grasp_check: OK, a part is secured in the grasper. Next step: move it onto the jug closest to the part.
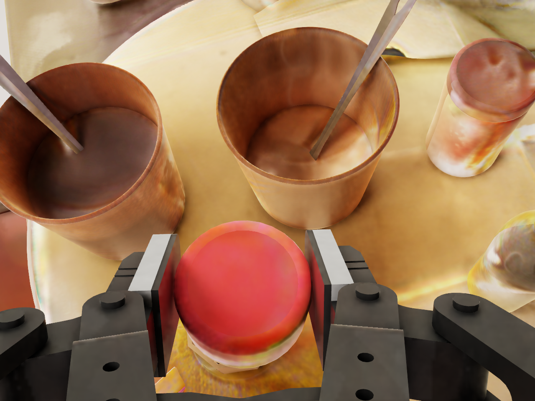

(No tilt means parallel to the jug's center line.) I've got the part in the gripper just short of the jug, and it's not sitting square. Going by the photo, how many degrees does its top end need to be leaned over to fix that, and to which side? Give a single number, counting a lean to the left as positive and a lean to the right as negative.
6°
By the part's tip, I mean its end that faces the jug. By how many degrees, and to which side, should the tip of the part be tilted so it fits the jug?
6° to the right
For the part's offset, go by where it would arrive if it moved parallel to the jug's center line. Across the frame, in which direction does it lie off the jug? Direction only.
right
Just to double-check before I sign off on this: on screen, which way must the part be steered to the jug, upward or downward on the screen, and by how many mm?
Downward, 0.7 mm
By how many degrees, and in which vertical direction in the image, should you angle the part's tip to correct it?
3° up
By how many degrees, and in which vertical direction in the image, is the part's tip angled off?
3° down
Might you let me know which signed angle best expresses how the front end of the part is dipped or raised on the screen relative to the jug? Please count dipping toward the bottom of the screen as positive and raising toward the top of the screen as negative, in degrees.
+3°
